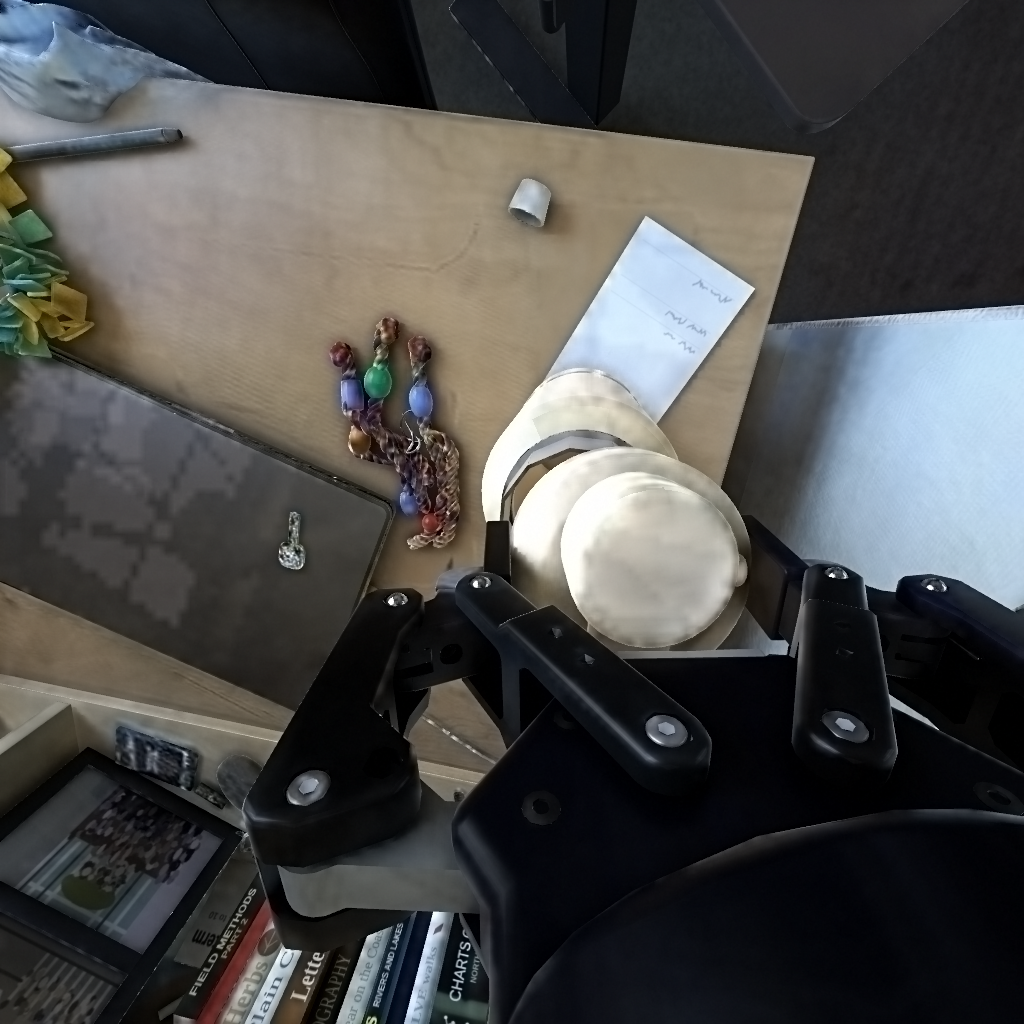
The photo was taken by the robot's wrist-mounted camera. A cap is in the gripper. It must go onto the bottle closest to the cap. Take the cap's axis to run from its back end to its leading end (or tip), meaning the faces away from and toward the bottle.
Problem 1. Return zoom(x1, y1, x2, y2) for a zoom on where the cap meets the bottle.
zoom(440, 400, 890, 850)
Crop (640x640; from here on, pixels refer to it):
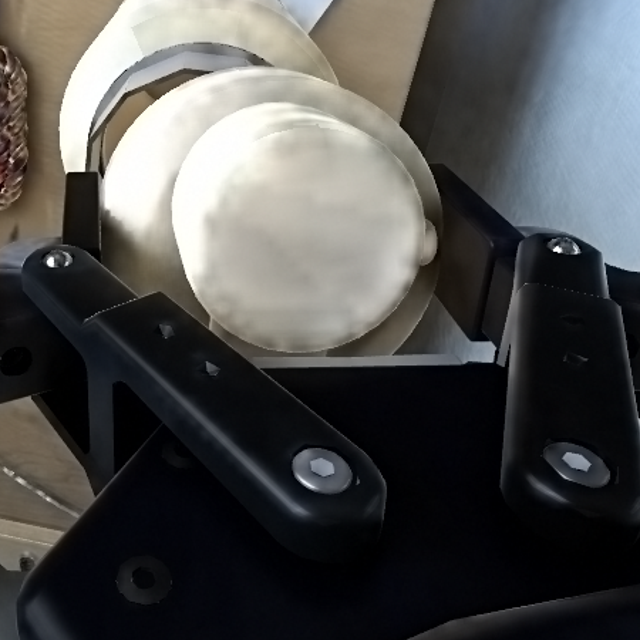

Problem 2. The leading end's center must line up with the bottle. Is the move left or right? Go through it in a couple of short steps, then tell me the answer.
Leading end at (249, 217), bottle at (199, 186)
Gap along the axis ≈ 23.8 mm
Pushed straight on, it lands at (243, 182)
Its miss has a component of 43.8 px right
Scale that way ≈ 3.85 px/mm
Offset = 43.8 / 3.85 = 11.4 mm
Answer: left

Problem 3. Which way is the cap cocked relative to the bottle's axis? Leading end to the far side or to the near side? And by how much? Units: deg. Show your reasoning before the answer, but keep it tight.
Leading end at (249, 217)
30 mm back along its center line: (278, 263)
If it were straight, that would be at (259, 278)
The difference has a component of 12.4 px to the near side
At about 4.68 px/mm, that's 12.4 / 4.68 = 2.6 mm
Its back end leans asin(2.6 / 30) = 5° that way, so its leading end points to the far side
Answer: far side, 5°

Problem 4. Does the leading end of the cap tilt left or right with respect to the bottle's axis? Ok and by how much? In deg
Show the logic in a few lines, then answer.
Leading end at (249, 217)
30 mm back along its center line: (278, 263)
If it were straight, that would be at (259, 278)
The difference has a component of 19.9 px right
At about 5.29 px/mm, that's 19.9 / 5.29 = 3.8 mm
Its back end leans asin(3.8 / 30) = 7° that way, so its leading end points left
Answer: left, 7°

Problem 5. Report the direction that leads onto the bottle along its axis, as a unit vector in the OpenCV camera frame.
[0.12, -0.31, 0.94]

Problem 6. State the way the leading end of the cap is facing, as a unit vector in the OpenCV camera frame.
[0.01, -0.22, 0.98]
